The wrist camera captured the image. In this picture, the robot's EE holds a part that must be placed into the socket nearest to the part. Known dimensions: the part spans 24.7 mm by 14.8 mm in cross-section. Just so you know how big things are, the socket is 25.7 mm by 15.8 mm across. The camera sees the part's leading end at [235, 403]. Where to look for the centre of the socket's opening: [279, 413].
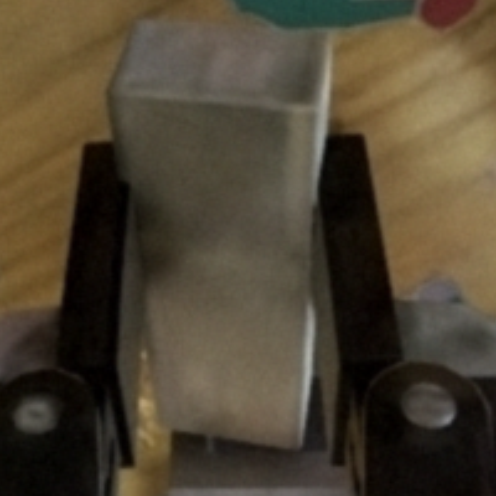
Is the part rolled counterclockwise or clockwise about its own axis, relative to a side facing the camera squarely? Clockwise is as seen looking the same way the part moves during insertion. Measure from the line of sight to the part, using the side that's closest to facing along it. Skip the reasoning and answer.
Clockwise
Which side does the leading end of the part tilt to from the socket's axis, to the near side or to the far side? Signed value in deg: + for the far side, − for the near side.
+4
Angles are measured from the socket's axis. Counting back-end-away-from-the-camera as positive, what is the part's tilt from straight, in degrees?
-4 degrees
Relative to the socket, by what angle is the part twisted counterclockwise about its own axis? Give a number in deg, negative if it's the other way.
-11
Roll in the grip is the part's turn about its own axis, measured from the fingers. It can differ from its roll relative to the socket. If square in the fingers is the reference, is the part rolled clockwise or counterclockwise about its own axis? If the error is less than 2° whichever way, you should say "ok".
Clockwise
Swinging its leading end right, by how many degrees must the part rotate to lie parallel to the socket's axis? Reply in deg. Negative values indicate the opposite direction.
0
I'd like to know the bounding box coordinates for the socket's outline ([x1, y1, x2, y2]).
[206, 376, 358, 452]
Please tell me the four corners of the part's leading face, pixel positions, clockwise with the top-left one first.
[175, 358], [311, 378], [300, 452], [157, 428]
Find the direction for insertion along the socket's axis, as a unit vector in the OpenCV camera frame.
[0.10, 0.72, 0.69]
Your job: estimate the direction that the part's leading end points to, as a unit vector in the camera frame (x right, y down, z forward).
[0.10, 0.67, 0.74]
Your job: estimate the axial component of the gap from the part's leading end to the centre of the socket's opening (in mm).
4
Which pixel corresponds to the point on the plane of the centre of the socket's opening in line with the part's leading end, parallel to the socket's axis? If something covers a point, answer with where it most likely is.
[235, 416]
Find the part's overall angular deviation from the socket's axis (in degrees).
4
